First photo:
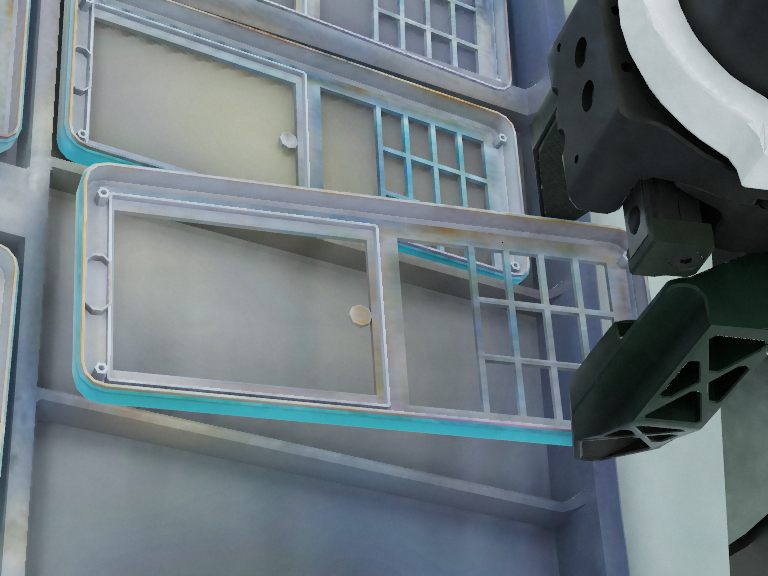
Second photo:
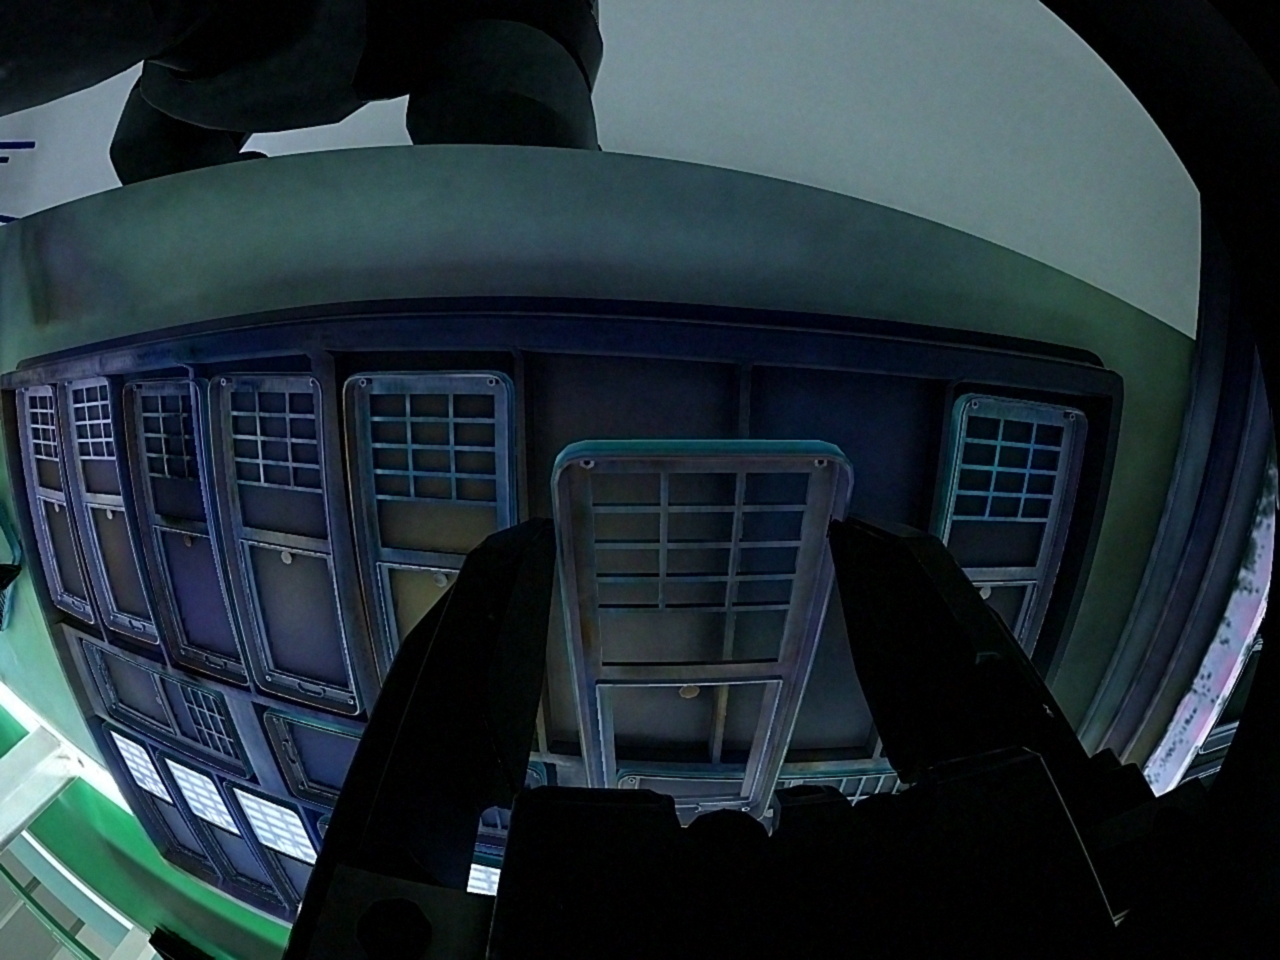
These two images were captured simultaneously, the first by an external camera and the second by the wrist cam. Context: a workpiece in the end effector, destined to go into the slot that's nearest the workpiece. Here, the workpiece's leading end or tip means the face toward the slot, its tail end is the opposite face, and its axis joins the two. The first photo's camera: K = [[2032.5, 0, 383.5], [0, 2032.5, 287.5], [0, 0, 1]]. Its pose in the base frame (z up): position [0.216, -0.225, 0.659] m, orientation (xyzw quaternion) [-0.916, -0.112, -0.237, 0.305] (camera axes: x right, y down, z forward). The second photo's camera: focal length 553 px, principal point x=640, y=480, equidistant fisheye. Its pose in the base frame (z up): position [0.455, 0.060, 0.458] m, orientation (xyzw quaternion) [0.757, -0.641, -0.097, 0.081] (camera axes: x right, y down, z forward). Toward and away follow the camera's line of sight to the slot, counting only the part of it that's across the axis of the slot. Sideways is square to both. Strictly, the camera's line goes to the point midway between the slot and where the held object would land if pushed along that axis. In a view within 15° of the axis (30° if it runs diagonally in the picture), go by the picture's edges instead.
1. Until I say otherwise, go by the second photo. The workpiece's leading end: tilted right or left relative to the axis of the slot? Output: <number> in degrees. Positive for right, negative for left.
-3

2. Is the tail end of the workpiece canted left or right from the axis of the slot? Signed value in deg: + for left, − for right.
-3

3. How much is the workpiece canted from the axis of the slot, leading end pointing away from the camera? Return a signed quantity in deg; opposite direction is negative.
-13

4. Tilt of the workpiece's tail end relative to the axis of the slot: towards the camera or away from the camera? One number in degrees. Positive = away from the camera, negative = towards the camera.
13

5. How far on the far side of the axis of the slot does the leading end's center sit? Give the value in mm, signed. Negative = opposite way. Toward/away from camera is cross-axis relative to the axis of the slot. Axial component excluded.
8

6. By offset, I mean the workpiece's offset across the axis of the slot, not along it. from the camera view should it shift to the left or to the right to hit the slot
to the left

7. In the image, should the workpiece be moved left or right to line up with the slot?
Left

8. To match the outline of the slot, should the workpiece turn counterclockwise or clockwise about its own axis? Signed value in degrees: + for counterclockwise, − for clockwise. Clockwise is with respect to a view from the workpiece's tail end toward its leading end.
-1

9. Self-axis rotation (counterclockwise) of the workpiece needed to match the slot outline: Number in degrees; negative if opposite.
-1
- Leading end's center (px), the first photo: x=369, y=319
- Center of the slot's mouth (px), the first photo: x=320, y=339
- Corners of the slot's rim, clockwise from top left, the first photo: x=44, y=161, x=551, y=300, x=579, y=506, x=37, y=386
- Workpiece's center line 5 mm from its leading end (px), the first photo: x=376, y=307
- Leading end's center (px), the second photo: x=689, y=681
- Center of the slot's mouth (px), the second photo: x=629, y=591
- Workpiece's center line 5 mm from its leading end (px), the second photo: x=690, y=696
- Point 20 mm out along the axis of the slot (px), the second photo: x=624, y=623
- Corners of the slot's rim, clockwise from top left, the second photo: x=522, y=350, x=742, y=352, x=712, y=764, x=546, y=757
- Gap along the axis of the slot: 35 mm
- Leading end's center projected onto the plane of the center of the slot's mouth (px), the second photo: x=685, y=615
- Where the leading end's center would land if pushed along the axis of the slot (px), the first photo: x=294, y=394

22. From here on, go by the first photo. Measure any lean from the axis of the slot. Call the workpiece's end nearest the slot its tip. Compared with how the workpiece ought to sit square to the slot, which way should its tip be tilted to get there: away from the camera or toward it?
Toward it

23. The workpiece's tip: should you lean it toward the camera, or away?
toward
